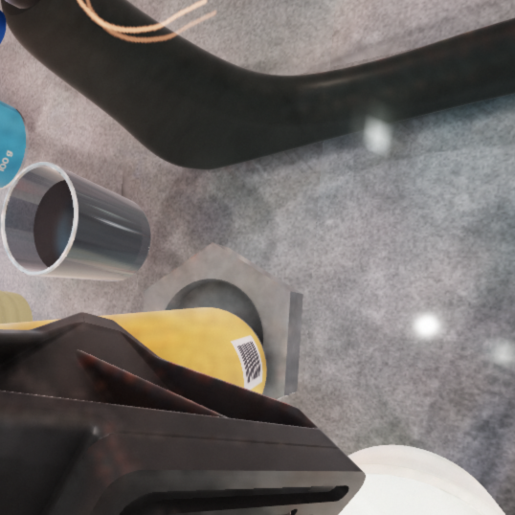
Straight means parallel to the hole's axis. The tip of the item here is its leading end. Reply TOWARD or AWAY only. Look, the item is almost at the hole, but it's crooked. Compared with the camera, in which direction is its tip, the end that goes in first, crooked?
AWAY
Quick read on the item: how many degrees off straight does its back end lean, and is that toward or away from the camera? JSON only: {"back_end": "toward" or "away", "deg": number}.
{"back_end": "toward", "deg": 7}
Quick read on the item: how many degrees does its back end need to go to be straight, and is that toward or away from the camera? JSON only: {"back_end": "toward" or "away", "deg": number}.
{"back_end": "away", "deg": 7}
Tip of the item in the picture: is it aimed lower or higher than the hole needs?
higher
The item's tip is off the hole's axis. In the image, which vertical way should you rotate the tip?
Down
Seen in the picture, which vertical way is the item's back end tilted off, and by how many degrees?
Down, 5°
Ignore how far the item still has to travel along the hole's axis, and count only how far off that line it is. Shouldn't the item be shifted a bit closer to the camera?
No
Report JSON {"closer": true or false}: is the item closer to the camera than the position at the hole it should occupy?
{"closer": true}
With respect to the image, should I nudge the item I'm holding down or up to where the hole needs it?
up
